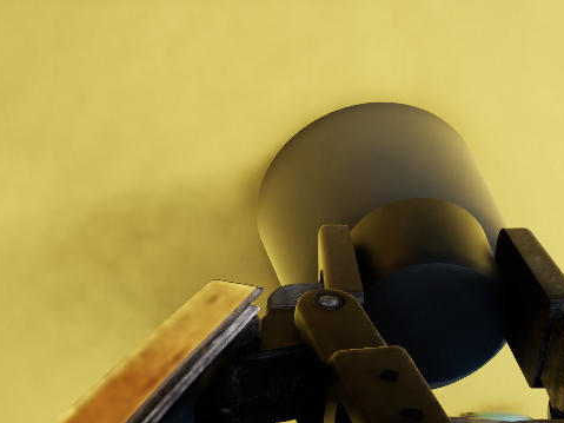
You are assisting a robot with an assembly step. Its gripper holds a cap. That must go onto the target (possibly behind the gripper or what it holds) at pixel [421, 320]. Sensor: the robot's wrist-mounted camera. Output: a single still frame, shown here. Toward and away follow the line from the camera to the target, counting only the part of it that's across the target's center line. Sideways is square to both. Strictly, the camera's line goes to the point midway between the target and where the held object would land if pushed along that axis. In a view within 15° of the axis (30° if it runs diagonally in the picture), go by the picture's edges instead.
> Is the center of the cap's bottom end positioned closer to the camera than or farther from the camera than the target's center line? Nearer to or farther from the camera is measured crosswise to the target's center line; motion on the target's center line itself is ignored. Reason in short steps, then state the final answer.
Leading end at (412, 260), target at (421, 320)
Gap along the axis ≈ 6.0 mm
Pushed straight on, it lands at (406, 248)
Its miss has a component of 71.2 px closer to the camera
Scale that way ≈ 2.85 px/mm
Offset = 71.2 / 2.85 = 25.0 mm
Answer: closer
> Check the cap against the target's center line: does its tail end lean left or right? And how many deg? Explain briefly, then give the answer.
Leading end at (412, 260)
20 mm back along its center line: (424, 309)
If it were straight, that would be at (435, 307)
The difference has a component of 11.0 px left
At about 4.39 px/mm, that's 11.0 / 4.39 = 2.5 mm
Its tail end leans asin(2.5 / 20) = 7° that way, so its leading end points right
Answer: left, 7 degrees
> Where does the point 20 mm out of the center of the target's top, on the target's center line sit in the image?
(442, 367)
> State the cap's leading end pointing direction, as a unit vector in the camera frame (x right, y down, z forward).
[0.04, -0.60, 0.80]
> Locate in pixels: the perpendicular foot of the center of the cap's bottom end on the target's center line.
(427, 333)
